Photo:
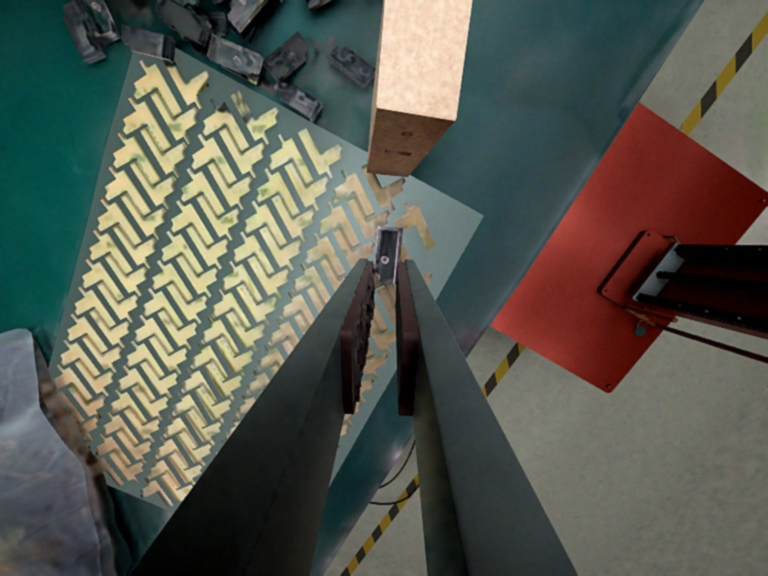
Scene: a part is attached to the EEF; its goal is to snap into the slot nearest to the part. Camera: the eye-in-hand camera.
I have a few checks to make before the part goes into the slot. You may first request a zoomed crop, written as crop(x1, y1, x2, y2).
crop(310, 80, 540, 310)
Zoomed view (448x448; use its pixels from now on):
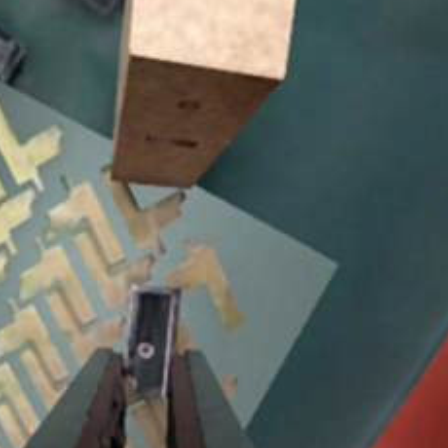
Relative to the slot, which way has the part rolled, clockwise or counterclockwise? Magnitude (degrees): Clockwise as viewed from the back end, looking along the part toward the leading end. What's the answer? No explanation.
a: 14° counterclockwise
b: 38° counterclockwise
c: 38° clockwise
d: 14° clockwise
d
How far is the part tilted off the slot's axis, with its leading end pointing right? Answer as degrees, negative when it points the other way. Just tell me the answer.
-1
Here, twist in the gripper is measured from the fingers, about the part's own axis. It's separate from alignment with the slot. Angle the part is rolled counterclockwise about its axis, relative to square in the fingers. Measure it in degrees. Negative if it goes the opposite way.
-22
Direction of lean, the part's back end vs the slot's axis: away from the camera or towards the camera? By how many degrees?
0°
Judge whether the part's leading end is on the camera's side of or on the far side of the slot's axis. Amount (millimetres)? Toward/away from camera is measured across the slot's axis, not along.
Camera's side, 3.1 mm
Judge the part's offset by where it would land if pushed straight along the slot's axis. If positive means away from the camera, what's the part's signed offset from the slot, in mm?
-3.1 mm
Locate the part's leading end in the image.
x=157, y=286
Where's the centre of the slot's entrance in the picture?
x=171, y=141
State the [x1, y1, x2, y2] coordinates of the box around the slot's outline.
[144, 134, 199, 148]
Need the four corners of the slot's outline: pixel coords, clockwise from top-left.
x=146, y=134, x=199, y=142, x=195, y=148, x=144, y=141
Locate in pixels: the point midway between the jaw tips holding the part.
x=147, y=399
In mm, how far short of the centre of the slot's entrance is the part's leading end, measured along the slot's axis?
26.0 mm
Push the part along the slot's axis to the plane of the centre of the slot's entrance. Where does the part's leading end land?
x=172, y=135
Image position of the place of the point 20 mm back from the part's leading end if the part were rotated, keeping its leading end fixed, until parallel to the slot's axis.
x=146, y=391
